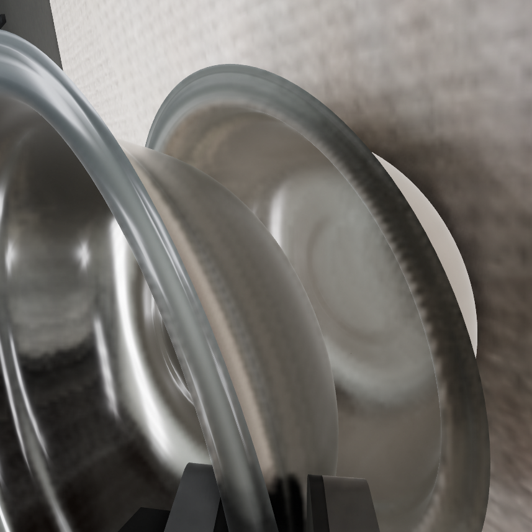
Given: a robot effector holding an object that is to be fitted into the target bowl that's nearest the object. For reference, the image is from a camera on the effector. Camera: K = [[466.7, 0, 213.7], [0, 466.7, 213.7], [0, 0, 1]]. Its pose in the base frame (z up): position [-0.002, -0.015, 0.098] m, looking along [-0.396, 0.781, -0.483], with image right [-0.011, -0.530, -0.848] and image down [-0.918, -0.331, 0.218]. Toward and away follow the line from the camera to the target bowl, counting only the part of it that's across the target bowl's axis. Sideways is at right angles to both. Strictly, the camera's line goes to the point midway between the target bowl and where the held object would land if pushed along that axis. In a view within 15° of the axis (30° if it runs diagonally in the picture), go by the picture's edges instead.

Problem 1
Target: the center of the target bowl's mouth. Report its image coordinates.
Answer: (240, 321)
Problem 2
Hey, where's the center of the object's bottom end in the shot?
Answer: (206, 338)
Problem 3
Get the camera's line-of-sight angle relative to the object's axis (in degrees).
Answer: 56
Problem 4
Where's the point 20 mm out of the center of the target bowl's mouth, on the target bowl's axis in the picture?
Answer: (174, 348)
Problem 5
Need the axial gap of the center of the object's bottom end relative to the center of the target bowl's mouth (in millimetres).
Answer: 14
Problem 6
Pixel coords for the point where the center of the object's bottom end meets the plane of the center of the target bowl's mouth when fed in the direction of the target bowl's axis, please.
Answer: (251, 320)
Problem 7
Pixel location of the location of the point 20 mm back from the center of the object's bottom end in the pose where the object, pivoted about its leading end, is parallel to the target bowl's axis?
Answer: (129, 369)
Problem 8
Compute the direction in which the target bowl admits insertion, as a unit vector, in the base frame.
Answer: [0.00, 0.00, -1.00]
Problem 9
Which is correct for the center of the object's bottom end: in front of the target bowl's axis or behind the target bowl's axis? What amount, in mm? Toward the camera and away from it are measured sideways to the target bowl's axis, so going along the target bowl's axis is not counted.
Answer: 6 mm in front
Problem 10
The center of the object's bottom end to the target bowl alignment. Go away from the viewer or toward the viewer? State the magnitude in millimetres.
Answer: 6 mm away
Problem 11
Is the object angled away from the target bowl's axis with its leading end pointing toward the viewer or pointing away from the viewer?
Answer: Away
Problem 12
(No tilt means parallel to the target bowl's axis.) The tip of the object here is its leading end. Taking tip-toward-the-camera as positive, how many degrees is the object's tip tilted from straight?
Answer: -11 degrees
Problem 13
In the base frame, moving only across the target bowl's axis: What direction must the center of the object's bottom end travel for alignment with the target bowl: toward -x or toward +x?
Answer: -x
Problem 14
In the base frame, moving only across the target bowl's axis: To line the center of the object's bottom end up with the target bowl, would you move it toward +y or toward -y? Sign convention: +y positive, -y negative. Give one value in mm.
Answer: 5
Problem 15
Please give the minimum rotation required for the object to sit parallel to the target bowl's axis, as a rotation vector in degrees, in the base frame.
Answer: [-9, -7, 0]
